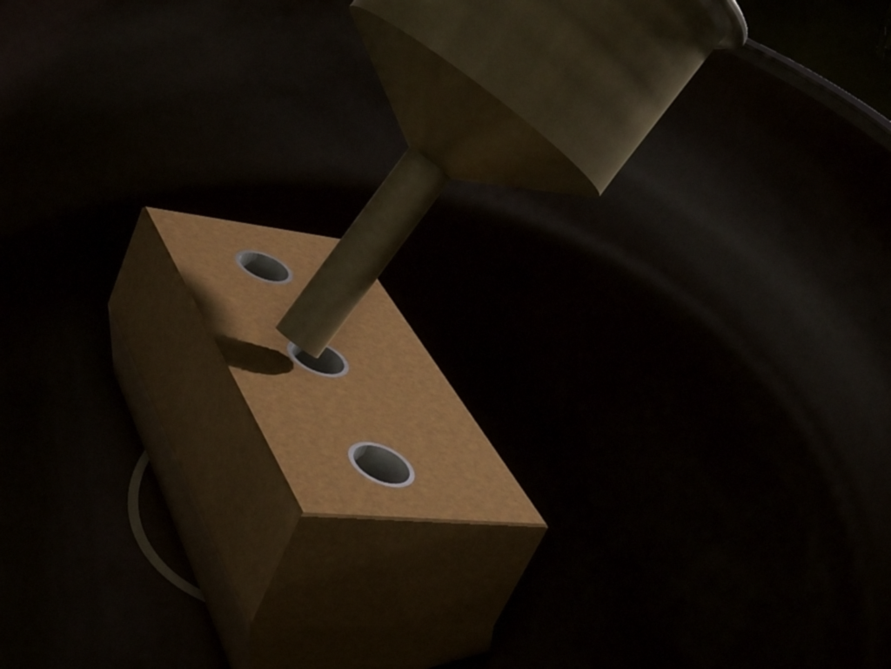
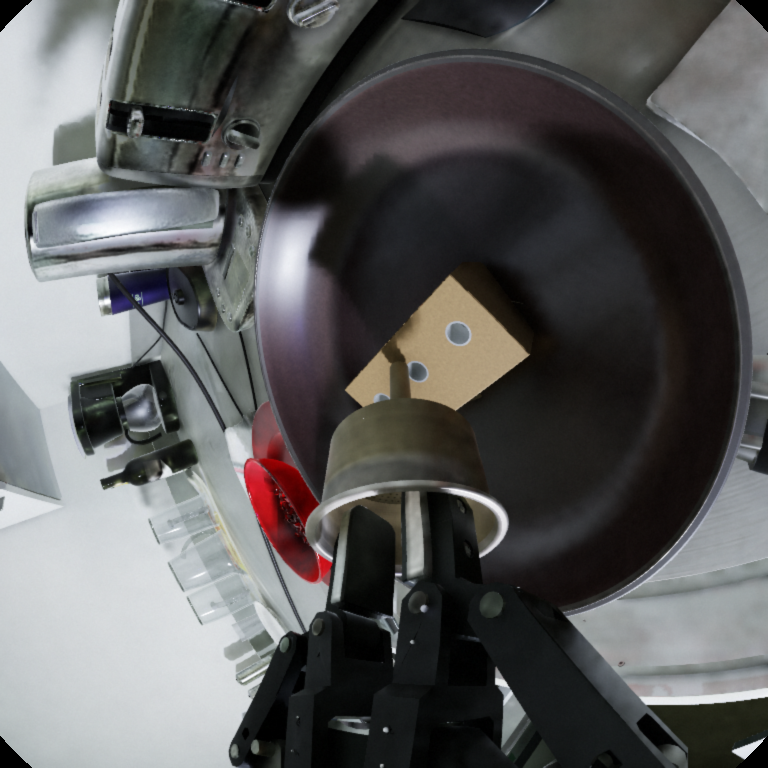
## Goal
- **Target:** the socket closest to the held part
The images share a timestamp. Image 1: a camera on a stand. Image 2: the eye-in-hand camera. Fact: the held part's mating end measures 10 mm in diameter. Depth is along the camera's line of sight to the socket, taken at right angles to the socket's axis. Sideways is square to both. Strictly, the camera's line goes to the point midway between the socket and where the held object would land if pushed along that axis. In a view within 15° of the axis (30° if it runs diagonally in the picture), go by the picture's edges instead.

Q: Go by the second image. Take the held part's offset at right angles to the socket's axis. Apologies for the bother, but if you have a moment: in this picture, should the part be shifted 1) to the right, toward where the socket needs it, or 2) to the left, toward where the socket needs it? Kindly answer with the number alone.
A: 1

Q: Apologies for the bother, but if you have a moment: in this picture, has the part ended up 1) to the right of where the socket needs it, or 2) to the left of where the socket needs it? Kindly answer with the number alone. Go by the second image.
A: 2

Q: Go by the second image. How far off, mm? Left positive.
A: 8.2 mm

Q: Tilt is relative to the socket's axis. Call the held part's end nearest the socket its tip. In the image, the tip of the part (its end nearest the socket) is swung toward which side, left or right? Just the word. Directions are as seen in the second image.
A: left
